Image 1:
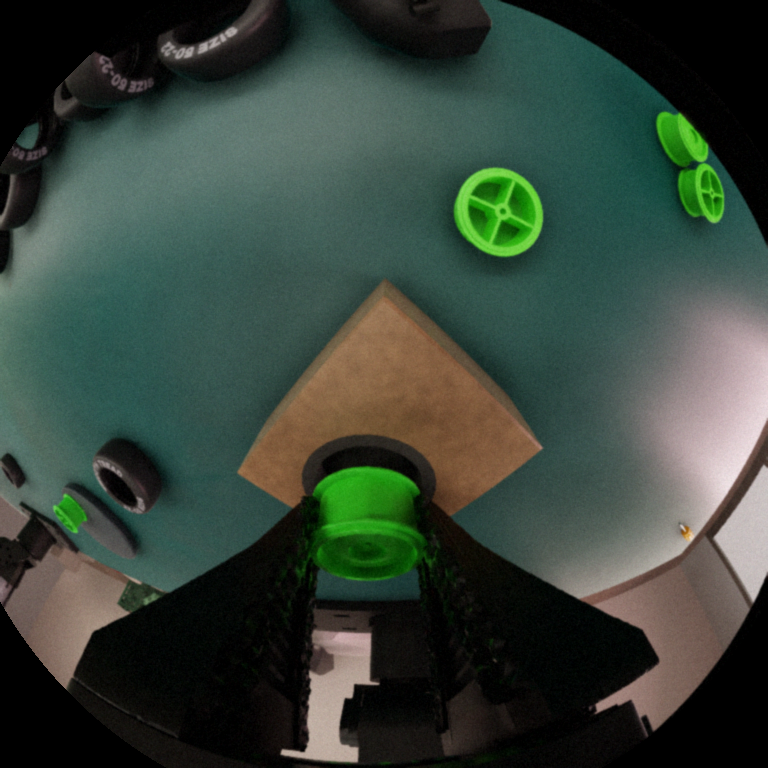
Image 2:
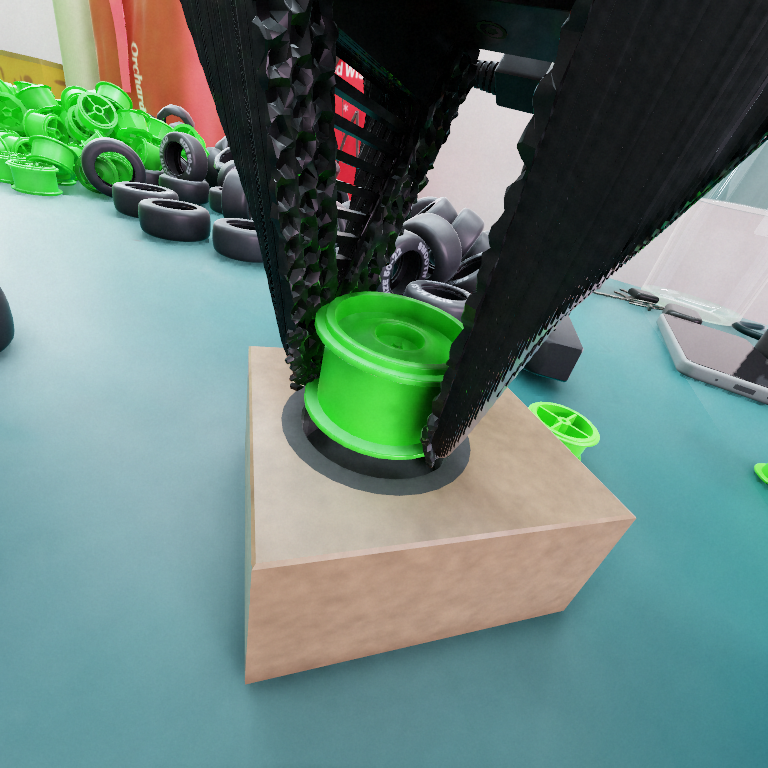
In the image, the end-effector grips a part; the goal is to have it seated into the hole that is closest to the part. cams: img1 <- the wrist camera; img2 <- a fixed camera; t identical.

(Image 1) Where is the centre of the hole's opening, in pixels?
[368, 488]

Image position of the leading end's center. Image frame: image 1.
[366, 500]

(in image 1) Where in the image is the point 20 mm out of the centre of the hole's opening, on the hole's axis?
[364, 537]

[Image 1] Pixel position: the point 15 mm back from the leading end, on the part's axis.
[367, 539]

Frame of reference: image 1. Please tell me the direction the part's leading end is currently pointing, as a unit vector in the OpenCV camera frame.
[-0.05, -0.49, 0.87]

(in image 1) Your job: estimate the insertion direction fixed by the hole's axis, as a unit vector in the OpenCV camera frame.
[0.01, -0.45, 0.89]

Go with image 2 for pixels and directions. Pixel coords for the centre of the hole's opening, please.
[378, 423]

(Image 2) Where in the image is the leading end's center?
[379, 408]

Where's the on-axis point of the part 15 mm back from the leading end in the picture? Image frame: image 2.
[395, 353]

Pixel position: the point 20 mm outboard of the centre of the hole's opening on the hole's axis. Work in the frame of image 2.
[397, 348]

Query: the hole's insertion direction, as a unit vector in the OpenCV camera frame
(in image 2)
[-0.21, 0.84, 0.50]

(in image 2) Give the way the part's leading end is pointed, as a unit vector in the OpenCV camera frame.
[-0.23, 0.80, 0.56]

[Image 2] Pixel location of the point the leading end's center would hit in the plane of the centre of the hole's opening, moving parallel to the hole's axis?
[375, 424]

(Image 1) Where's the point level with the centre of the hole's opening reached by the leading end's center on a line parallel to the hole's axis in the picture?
[367, 490]

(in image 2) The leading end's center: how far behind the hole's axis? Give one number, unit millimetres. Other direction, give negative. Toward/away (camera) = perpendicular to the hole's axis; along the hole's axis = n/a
-0.7

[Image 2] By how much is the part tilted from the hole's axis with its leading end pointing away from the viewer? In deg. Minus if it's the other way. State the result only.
4

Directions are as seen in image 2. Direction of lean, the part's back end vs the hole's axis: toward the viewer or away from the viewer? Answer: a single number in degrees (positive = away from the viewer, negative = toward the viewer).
-4

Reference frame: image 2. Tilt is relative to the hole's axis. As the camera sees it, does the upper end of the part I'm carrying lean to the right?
Yes

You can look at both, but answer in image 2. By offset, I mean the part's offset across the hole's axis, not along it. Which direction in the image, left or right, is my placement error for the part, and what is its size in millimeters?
Left, 0.7 mm

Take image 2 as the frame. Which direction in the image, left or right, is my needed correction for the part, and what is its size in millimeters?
Right, 0.7 mm

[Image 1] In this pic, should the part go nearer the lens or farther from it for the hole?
Nearer
